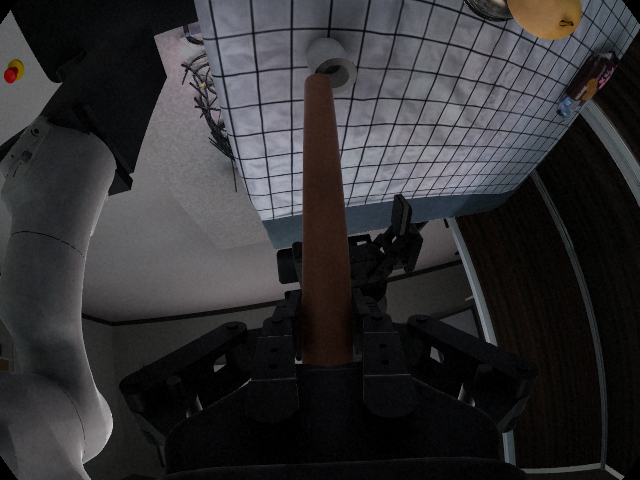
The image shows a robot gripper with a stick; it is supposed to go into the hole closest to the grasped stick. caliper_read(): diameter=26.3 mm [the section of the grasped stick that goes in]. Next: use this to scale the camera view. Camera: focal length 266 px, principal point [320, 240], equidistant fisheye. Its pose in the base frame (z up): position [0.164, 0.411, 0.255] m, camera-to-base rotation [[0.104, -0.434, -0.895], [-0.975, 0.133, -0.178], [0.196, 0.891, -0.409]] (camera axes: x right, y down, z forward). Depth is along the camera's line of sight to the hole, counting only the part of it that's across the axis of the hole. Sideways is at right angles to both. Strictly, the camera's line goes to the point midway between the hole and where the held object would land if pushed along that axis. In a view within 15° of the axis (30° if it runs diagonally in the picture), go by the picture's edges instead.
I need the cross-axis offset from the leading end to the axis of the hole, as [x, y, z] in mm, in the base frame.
[6.9, -17.2, 0.0]
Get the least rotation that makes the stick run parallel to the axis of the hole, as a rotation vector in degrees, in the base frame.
[10, 0, 0]
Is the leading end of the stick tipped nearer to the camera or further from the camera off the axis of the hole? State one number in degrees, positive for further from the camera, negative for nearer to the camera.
4
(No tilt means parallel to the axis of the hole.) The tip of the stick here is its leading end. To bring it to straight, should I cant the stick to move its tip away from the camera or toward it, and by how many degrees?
Tip toward the camera, 4°
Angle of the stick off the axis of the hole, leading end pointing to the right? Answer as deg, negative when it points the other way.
9
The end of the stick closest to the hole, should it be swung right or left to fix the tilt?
It should be swung left.
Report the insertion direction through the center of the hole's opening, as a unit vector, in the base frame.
[0.00, 0.00, -1.00]
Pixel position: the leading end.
[317, 83]
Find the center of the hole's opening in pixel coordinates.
[335, 76]
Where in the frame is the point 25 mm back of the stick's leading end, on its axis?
[318, 97]
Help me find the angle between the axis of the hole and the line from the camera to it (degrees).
33
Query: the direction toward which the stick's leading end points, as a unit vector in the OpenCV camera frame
[-0.02, -0.90, 0.43]
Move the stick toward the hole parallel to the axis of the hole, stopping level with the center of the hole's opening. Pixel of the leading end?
[317, 82]
